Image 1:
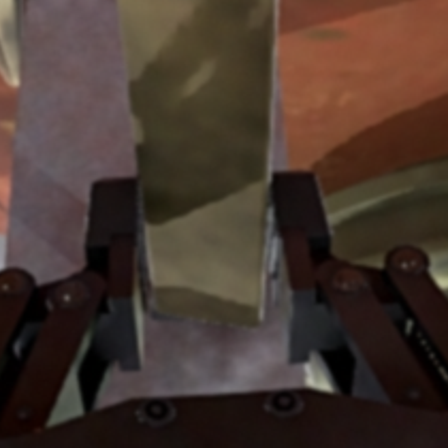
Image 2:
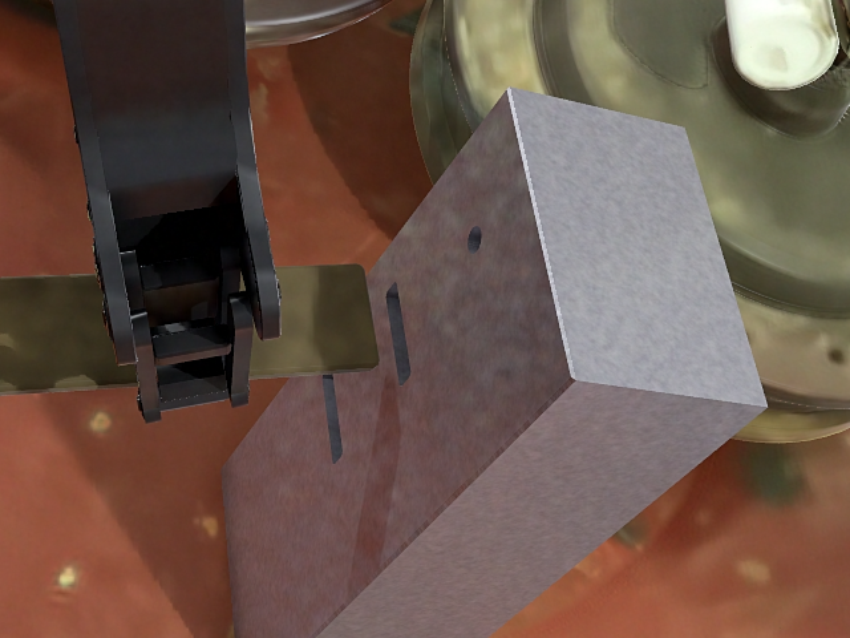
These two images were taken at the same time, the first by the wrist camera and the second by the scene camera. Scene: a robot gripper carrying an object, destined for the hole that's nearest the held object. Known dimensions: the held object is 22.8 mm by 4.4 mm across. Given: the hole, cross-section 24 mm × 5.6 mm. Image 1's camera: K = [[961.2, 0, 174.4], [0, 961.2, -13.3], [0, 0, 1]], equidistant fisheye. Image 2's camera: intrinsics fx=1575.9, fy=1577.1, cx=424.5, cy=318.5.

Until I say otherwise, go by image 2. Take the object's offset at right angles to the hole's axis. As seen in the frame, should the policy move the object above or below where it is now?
Below
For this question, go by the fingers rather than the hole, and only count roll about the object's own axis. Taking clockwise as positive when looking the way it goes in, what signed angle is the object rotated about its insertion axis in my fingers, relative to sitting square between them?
15°
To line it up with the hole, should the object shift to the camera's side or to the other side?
the other side
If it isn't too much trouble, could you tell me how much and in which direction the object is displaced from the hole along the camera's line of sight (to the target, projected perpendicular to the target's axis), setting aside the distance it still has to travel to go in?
3 mm toward the camera
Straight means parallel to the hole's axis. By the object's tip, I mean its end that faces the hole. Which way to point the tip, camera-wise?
Away from the camera.
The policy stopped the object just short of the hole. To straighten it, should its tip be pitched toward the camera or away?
Its tip should be pitched away from the camera.
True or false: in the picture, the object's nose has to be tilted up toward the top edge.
False
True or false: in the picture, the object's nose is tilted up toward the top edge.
True
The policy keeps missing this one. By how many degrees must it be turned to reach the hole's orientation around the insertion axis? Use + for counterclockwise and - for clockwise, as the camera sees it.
14°
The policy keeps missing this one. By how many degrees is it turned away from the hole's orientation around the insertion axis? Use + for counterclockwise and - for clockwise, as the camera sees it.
-14°
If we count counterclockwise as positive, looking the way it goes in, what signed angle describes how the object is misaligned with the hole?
-14°
